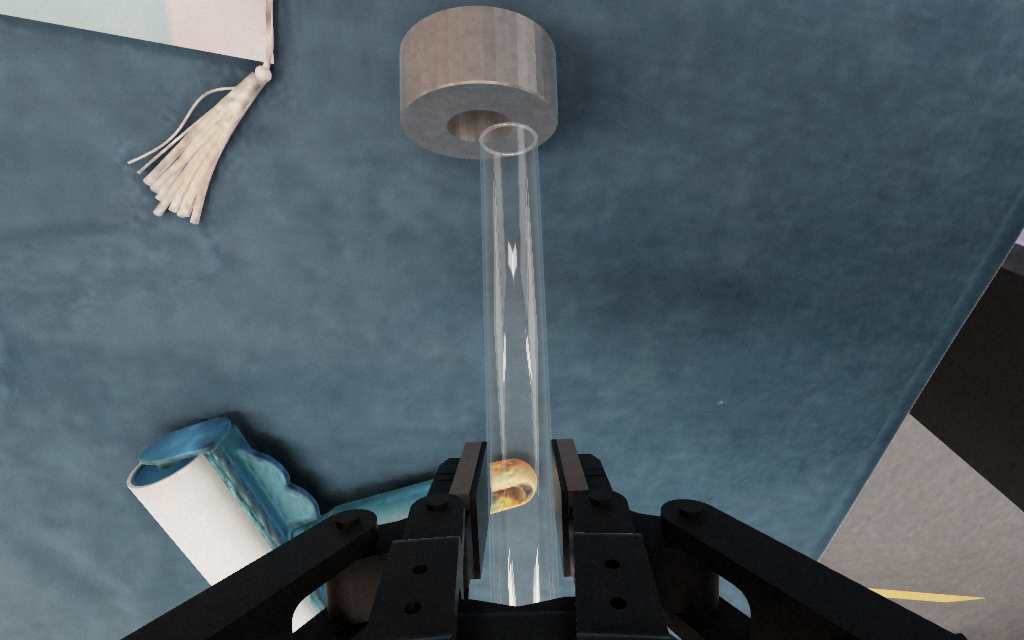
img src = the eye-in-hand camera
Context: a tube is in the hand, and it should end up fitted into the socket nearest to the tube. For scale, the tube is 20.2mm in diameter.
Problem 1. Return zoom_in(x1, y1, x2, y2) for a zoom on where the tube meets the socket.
zoom_in(360, 60, 670, 370)
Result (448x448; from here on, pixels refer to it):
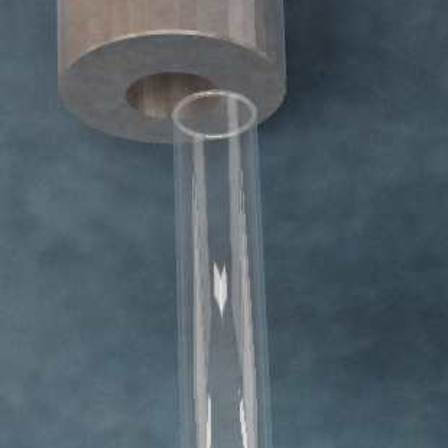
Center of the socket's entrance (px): [173, 97]
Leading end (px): [214, 113]
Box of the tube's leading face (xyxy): [172, 88, 256, 135]
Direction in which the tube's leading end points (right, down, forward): [-0.03, -0.98, 0.19]
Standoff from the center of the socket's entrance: 5 mm
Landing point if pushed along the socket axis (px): [213, 92]

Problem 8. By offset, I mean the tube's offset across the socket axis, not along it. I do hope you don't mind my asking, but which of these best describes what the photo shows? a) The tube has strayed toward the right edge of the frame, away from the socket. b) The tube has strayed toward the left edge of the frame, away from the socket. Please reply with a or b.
a

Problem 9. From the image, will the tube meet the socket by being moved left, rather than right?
Yes

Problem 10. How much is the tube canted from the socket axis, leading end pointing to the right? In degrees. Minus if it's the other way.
0.0

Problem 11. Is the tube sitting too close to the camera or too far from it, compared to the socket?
Too close

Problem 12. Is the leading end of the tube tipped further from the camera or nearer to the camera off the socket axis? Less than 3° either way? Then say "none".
Further

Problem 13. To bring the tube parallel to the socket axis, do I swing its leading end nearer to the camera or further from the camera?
Nearer
